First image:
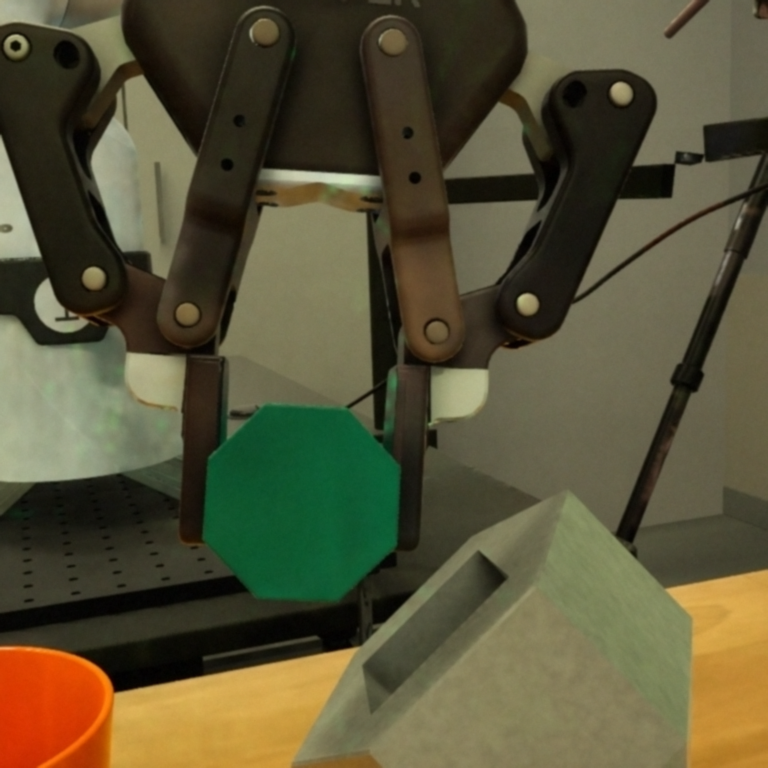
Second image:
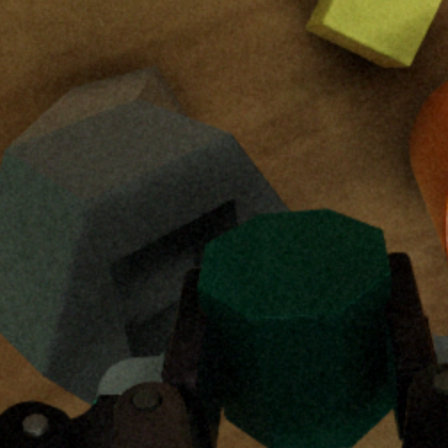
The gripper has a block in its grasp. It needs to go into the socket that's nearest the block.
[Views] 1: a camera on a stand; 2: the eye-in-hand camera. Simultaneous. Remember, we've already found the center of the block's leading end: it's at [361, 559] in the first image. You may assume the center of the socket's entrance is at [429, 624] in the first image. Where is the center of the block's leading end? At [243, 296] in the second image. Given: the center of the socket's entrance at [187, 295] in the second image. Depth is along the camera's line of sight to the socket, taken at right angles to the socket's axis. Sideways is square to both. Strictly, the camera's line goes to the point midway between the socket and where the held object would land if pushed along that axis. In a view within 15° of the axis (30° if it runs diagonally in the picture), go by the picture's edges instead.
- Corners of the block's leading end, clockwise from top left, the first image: [326, 575], [385, 519], [402, 541], [332, 608]
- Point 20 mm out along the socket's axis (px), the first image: [366, 560]
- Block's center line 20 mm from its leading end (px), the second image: [307, 331]
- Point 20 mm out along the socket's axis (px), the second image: [241, 327]
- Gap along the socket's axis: 22 mm
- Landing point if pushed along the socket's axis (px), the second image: [180, 261]
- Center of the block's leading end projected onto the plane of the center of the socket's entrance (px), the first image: [435, 635]

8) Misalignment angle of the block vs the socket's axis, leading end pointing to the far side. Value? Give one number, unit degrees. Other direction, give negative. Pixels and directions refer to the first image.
+1

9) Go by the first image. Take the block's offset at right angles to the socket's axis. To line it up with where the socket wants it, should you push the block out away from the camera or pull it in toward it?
Push out

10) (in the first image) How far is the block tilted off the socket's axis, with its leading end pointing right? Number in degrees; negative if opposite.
-1

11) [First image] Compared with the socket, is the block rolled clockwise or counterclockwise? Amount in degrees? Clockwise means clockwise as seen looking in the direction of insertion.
1° counterclockwise
